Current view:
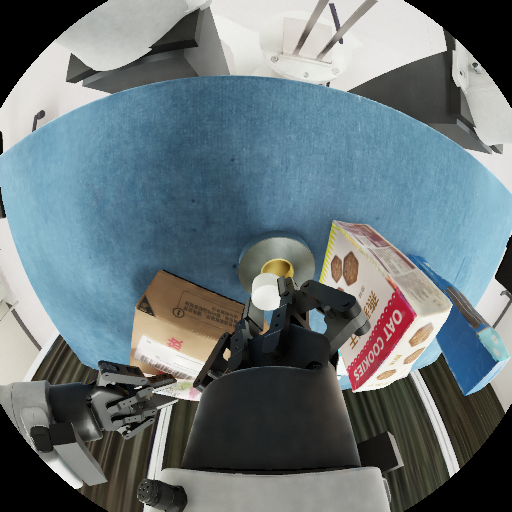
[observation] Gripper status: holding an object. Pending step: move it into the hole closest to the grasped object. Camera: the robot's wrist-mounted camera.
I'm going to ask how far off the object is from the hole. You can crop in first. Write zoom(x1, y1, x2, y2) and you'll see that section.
zoom(210, 210, 320, 320)
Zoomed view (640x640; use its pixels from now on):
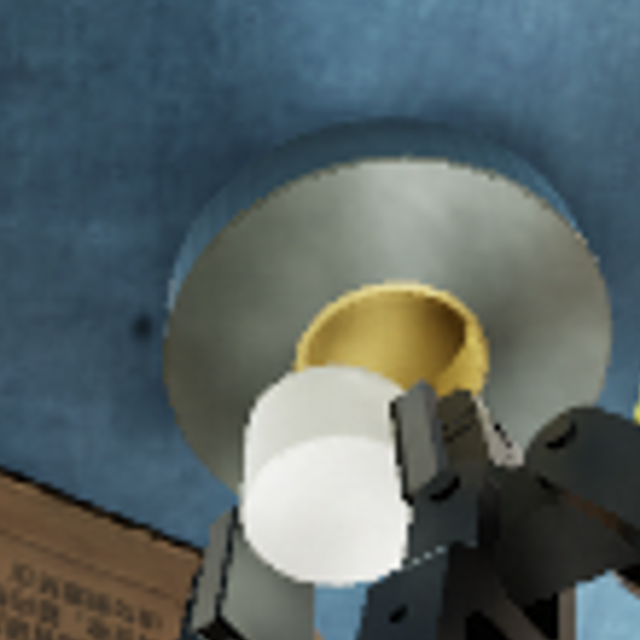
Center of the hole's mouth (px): (392, 367)
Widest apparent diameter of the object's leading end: 169 px
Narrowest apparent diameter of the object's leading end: 132 px
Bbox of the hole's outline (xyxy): [303, 290, 480, 438]
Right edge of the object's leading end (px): (415, 419)
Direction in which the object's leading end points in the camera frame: [-0.02, -0.49, 0.87]
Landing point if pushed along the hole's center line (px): (327, 389)

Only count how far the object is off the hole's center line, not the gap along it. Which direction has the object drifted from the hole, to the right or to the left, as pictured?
It has drifted to the left.

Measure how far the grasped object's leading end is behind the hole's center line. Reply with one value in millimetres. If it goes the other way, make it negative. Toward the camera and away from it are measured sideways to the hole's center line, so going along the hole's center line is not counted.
3

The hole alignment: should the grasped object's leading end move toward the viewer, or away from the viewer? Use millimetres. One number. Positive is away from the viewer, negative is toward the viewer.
-3
